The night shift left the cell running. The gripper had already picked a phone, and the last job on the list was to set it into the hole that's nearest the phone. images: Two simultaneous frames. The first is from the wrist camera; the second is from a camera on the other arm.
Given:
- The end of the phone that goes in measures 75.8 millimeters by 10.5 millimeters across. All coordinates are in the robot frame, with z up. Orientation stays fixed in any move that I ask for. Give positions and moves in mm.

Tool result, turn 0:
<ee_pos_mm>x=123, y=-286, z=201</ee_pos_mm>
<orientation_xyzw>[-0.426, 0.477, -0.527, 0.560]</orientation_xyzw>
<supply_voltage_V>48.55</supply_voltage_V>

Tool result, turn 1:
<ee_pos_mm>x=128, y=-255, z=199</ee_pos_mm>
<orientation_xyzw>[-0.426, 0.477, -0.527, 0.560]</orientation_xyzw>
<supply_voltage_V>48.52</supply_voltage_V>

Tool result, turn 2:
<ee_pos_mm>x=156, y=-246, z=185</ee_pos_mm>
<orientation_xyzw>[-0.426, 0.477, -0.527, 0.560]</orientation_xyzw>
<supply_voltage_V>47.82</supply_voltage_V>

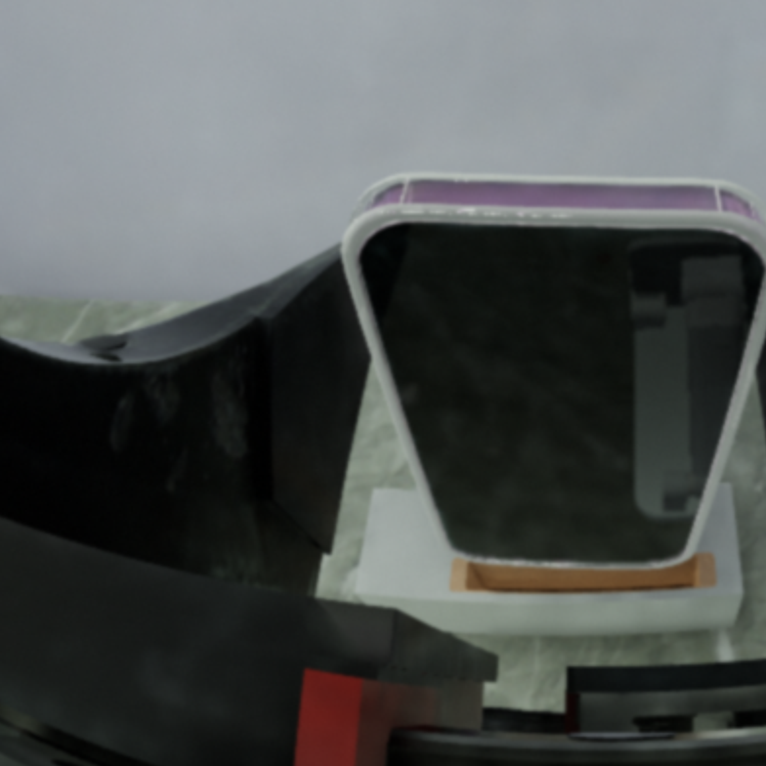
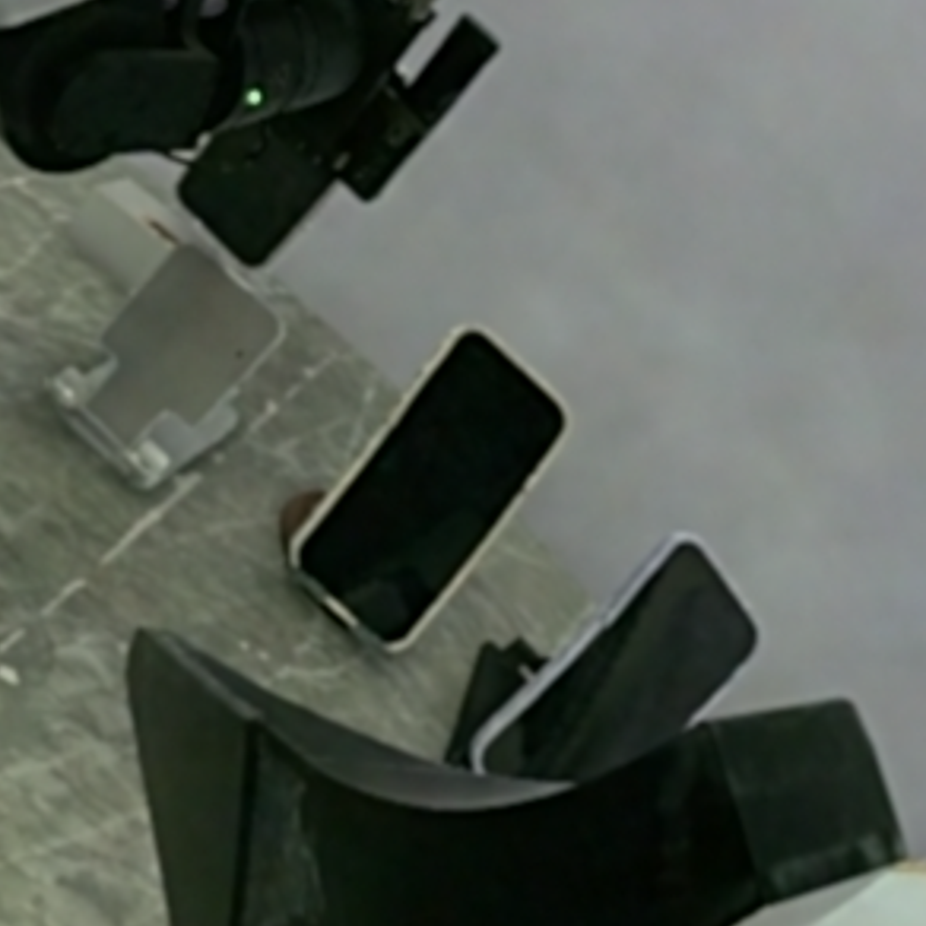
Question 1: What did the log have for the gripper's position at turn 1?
x=128, y=-255, z=199
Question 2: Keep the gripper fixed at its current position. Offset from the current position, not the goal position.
x=0, y=0, z=0
